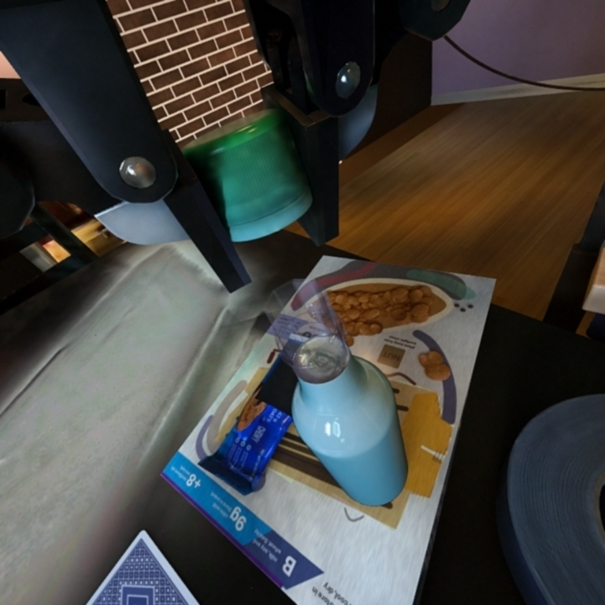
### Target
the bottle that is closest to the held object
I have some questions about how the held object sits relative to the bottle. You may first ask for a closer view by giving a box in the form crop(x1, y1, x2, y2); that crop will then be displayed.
crop(140, 90, 490, 440)
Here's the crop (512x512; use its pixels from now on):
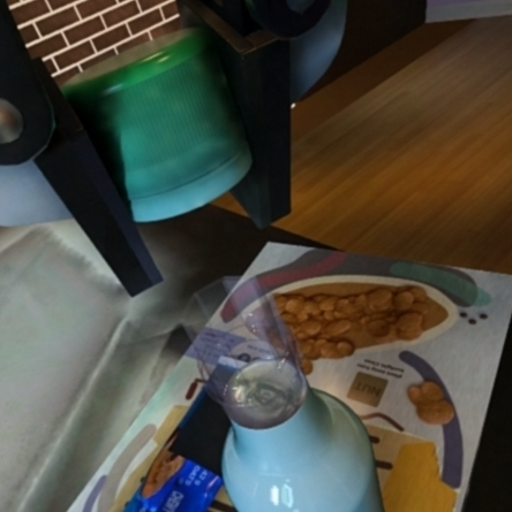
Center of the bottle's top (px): (224, 306)
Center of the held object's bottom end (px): (184, 182)
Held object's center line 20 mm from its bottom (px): (131, 60)
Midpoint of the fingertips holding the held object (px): (194, 228)
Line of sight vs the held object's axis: 70°
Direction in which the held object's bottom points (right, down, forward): [0.31, 0.72, 0.62]
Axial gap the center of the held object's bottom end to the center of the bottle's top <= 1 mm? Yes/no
No
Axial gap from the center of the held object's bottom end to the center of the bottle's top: 26 mm
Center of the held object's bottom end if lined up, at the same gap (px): (175, 198)
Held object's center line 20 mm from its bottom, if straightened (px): (131, 61)
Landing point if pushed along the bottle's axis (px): (230, 289)
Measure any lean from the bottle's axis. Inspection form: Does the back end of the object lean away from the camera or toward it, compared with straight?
The back end leans 3° away from the camera.
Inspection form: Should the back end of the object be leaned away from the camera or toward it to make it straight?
The back end should be leaned 3° toward the camera.
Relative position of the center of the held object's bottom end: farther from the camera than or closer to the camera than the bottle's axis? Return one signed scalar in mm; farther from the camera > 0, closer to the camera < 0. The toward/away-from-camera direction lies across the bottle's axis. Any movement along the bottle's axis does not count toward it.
5
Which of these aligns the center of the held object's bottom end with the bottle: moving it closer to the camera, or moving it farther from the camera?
Closer
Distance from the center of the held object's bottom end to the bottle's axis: 5 mm
